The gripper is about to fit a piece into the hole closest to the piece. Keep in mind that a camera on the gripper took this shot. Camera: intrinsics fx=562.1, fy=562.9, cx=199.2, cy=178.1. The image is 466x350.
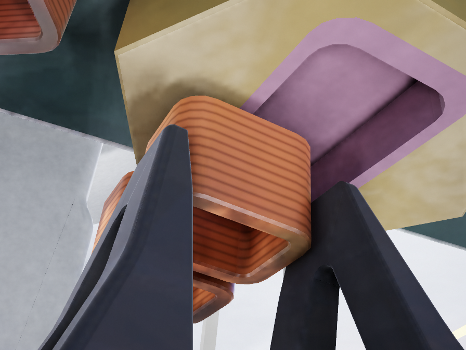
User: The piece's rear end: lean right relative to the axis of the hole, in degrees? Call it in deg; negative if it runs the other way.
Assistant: +1
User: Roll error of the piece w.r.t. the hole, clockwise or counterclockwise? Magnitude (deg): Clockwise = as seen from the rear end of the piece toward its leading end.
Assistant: 1 deg counterclockwise
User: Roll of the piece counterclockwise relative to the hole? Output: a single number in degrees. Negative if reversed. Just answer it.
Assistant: +1
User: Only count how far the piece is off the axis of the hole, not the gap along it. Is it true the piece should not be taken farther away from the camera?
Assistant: Yes
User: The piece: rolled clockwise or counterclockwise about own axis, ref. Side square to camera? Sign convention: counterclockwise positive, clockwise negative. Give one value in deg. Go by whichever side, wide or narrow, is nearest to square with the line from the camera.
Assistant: -22
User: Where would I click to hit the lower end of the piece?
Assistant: (196, 181)
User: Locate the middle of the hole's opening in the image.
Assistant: (309, 145)
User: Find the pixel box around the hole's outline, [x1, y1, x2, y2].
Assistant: [191, 31, 460, 221]
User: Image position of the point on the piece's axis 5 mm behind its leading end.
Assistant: (194, 200)
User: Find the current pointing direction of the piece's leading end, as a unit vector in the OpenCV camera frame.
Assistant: [0.11, -0.80, 0.59]
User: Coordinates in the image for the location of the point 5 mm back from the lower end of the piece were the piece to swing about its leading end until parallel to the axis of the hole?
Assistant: (194, 200)
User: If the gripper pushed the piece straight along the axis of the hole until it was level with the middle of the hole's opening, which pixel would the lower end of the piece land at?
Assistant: (200, 155)
